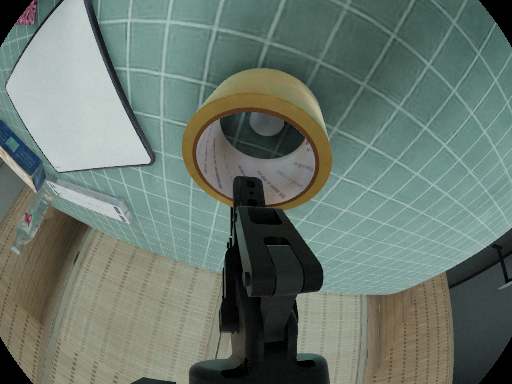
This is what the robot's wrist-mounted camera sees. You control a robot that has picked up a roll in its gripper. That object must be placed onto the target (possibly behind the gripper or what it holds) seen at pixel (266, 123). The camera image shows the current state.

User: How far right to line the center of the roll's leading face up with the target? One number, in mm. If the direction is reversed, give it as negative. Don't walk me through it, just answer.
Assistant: 2.0

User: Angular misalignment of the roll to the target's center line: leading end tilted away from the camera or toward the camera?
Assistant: away

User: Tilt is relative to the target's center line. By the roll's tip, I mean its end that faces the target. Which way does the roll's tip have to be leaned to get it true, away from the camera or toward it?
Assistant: Toward
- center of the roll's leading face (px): [263, 124]
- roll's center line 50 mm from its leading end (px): [254, 162]
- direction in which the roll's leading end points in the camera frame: [0.14, -0.74, 0.66]
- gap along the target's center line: 1.5 mm
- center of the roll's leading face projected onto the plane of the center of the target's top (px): [263, 123]
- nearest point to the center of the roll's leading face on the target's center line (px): [266, 123]
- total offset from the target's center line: 2.1 mm
